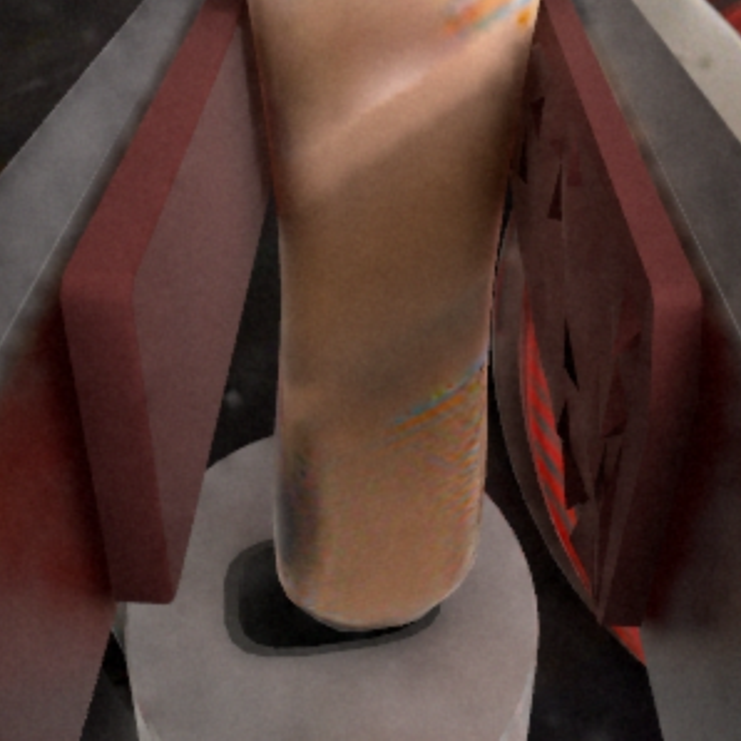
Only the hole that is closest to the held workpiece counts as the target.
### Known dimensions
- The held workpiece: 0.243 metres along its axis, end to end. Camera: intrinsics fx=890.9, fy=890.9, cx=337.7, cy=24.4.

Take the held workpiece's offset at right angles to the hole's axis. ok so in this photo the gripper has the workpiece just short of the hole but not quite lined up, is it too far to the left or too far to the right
too far to the right
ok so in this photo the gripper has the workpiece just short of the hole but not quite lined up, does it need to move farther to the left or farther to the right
farther to the left
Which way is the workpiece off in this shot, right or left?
It's off to the right.
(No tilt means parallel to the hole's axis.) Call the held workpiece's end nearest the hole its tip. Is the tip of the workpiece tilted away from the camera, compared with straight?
Yes
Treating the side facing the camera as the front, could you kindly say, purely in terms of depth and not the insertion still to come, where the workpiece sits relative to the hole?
In front of it
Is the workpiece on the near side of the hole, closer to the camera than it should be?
Yes
